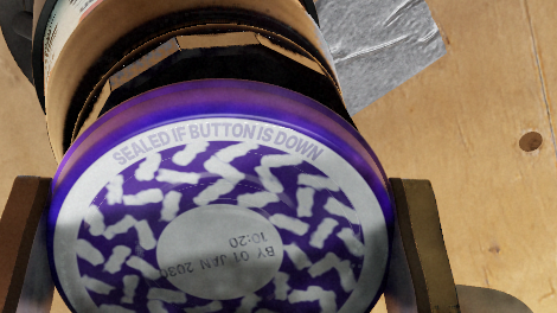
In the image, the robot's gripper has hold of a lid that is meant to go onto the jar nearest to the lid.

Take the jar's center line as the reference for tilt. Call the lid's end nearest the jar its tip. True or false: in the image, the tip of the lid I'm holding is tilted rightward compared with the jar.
True
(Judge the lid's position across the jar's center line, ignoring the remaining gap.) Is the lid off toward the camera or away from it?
away
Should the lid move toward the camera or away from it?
toward
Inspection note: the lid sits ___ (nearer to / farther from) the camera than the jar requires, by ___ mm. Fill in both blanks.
Farther from, 2.4 mm
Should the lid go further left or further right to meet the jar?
right
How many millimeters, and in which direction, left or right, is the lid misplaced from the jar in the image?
3.4 mm, left
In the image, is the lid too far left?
Yes
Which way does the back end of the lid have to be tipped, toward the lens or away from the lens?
Toward the lens
